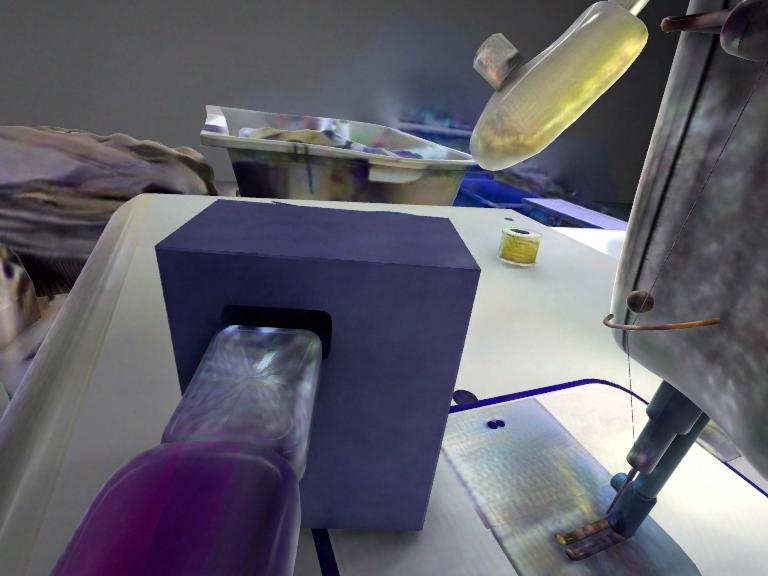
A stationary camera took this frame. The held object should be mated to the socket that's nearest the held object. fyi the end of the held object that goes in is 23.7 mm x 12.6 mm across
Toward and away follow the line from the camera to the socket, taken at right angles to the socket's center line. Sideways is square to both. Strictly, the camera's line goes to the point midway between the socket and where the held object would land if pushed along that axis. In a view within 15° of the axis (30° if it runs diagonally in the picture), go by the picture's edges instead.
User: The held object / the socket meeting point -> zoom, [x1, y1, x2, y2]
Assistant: [40, 116, 500, 576]
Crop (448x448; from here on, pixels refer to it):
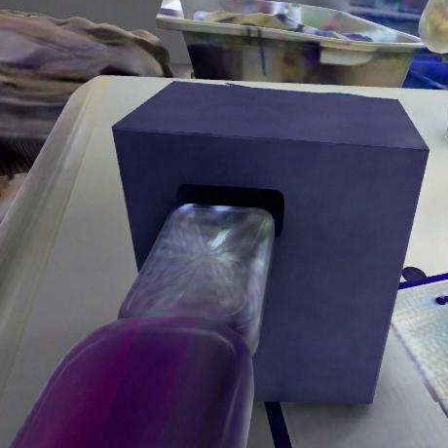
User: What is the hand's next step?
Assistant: Swing the held object's back end 7° toward the camera, pivoting on its leading end. Shift the held object 1.8 mm toward the camera. Then guide it straight in.
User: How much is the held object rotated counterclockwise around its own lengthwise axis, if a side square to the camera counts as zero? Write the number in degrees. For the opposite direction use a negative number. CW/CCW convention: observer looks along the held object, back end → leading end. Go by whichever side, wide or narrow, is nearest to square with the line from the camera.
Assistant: 17
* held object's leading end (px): (227, 221)
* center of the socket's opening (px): (231, 212)
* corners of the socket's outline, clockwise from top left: (174, 183), (284, 190), (282, 238), (180, 233)
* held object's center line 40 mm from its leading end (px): (169, 398)
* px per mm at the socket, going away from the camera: 3.4
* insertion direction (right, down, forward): [-0.04, -0.45, 0.89]
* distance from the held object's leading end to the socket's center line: 1.8 mm
